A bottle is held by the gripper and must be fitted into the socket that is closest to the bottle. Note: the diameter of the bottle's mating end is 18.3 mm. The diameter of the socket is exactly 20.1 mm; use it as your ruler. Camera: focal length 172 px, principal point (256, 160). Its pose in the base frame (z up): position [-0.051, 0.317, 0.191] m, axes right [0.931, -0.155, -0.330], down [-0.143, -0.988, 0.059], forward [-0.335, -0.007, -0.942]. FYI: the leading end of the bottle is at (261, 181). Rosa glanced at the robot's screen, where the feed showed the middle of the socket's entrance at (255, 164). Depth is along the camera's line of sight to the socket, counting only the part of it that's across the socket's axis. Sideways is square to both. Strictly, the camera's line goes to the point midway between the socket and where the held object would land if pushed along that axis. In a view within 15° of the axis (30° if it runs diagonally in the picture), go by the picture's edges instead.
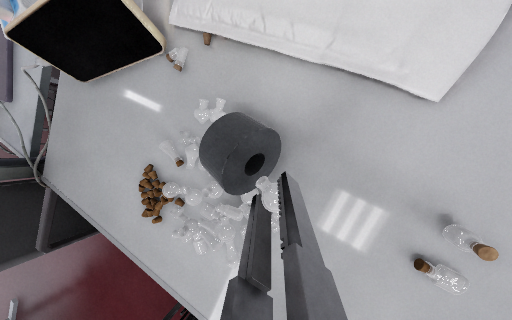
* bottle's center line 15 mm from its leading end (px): (274, 196)
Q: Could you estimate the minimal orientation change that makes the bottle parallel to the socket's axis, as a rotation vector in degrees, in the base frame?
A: [1, 4, 5]
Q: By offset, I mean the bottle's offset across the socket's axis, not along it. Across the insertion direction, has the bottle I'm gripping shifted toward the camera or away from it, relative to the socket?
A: It has shifted toward the camera.
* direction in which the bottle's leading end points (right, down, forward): [-0.57, -0.57, 0.59]
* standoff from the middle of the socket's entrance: 15.0 mm
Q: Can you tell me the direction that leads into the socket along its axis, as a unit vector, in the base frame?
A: [-0.72, 0.60, -0.34]
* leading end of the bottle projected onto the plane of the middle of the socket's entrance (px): (247, 169)
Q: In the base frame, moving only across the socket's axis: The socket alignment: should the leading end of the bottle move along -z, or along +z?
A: -z
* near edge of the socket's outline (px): (249, 159)
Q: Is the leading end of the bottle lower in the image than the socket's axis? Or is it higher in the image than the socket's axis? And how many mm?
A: lower, 6.3 mm
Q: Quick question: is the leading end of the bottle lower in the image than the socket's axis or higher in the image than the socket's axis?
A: lower
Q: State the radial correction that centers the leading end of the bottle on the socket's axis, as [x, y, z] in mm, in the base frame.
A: [4.5, 2.5, -5.2]
